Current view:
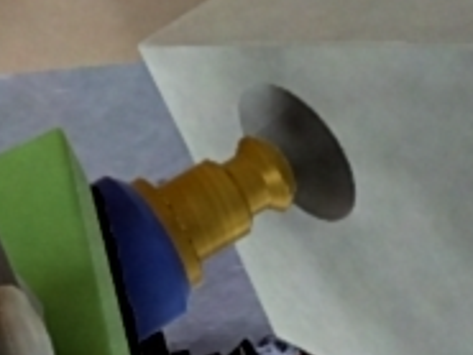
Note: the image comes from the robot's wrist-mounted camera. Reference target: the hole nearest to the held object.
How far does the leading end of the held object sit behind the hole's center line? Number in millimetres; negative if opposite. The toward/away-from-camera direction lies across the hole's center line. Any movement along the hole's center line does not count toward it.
-2
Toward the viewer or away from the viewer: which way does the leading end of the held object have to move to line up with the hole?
away
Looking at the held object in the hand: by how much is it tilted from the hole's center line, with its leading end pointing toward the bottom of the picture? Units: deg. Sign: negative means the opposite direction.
6
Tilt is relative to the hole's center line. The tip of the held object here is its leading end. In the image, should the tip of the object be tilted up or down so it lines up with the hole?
up
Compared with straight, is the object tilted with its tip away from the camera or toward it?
It's tilted with its tip toward the camera.
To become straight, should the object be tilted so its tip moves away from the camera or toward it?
It should be tilted so its tip moves away from the camera.
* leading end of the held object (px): [277, 166]
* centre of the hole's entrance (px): [294, 153]
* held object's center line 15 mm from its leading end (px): [170, 230]
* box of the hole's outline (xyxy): [238, 82, 355, 221]
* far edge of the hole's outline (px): [266, 176]
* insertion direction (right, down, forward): [0.81, -0.54, 0.23]
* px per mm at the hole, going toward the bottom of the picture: 8.2
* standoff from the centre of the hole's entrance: 4 mm
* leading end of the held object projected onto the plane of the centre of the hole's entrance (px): [300, 147]
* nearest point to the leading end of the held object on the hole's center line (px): [271, 171]
